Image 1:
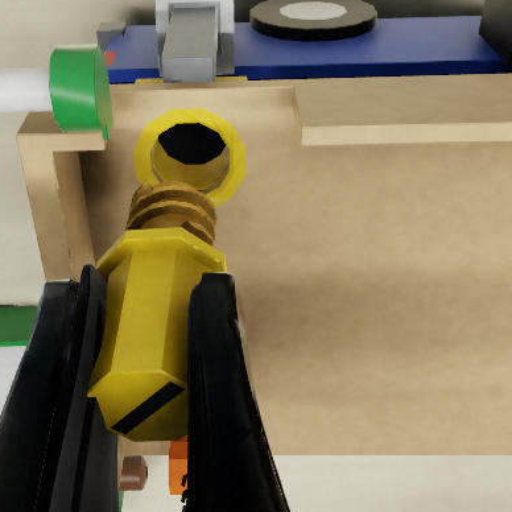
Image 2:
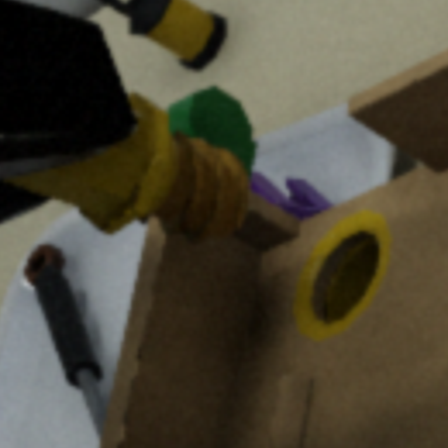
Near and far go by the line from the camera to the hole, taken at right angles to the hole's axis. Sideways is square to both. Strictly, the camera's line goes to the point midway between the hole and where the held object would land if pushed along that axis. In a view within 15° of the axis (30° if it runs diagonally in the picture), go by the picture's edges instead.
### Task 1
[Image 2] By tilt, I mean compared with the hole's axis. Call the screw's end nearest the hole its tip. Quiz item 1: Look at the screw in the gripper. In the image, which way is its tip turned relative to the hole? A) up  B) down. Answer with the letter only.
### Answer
A
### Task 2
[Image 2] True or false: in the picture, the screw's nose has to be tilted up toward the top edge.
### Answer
False
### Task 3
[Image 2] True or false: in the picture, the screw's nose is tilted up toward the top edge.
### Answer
True
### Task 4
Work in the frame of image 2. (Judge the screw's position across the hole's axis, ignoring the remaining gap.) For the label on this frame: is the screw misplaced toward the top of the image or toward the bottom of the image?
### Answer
Top
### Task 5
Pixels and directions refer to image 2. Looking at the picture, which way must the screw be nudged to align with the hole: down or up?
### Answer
Down
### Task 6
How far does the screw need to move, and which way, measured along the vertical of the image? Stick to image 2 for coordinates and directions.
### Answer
0.8 mm toward the bottom
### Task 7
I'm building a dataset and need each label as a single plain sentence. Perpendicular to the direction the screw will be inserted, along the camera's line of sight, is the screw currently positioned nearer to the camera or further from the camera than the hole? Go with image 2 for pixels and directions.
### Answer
It is positioned further from the camera.
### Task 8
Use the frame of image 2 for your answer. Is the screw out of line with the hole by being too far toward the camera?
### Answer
No
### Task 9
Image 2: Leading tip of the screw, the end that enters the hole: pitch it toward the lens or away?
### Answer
Toward the lens
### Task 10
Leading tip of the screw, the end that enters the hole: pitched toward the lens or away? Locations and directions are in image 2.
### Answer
Away
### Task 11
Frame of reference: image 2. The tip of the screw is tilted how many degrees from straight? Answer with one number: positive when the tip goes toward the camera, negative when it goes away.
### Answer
-4°
